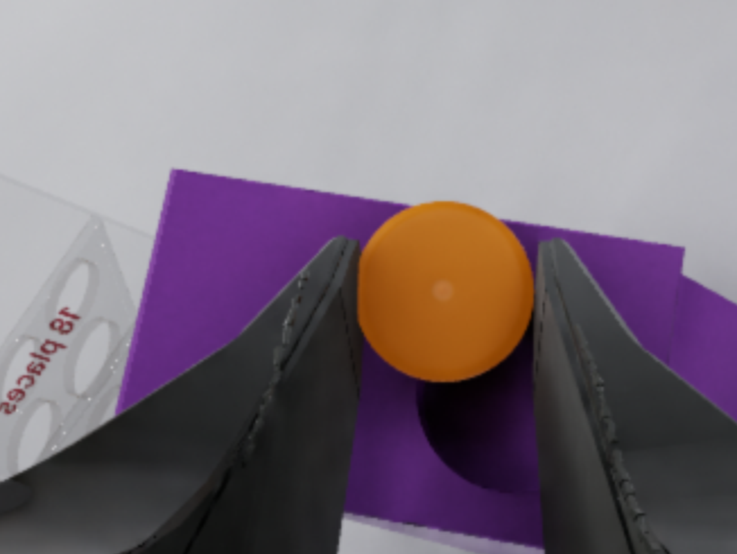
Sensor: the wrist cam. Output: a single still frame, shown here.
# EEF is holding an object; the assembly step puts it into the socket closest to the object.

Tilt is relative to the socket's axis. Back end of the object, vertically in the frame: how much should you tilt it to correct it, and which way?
6°, up
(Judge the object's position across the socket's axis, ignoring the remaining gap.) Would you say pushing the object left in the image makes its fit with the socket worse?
Yes
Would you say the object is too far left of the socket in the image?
Yes
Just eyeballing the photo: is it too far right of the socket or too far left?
It's too far left.
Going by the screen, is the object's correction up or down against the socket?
The correction is down on the screen.
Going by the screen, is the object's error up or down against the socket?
The error is up on the screen.
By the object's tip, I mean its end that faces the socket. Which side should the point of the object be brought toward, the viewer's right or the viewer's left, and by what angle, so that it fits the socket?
The viewer's right, 4°
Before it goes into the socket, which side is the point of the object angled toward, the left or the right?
It's angled toward the left.
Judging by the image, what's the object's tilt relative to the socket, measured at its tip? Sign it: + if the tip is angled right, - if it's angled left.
-4°
